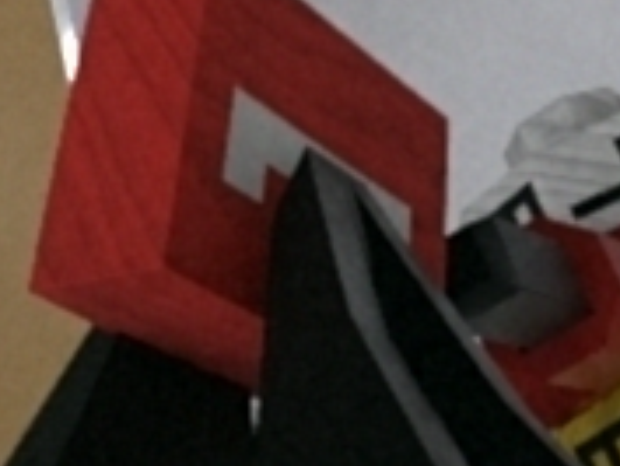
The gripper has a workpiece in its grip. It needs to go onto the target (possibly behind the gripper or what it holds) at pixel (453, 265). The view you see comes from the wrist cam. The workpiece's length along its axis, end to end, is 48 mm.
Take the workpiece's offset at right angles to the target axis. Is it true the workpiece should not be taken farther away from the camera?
Yes

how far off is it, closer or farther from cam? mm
farther, 5.9 mm

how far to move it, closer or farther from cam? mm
closer, 5.9 mm

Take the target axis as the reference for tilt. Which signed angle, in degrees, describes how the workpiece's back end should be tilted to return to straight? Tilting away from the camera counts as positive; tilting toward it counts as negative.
-7°

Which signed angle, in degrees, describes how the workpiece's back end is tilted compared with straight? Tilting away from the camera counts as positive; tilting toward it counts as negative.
+7°

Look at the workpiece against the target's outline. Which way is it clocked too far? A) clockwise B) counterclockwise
A

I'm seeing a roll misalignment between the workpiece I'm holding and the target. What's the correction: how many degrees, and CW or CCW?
14° CCW

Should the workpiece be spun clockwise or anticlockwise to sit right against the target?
anticlockwise

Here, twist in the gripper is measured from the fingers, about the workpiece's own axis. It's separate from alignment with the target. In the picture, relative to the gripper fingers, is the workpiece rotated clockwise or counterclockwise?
It's rotated clockwise.

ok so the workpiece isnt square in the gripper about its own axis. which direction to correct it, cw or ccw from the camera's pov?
ccw

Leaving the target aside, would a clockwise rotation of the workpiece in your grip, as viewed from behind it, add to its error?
Yes

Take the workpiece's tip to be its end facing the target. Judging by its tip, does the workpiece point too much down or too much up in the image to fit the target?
down

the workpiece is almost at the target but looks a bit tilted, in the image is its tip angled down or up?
its tip is angled down.

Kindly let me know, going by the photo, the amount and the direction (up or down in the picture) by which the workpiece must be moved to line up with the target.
Up, 3.3 mm

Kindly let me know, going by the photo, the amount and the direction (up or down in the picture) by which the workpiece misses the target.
Down, 3.3 mm
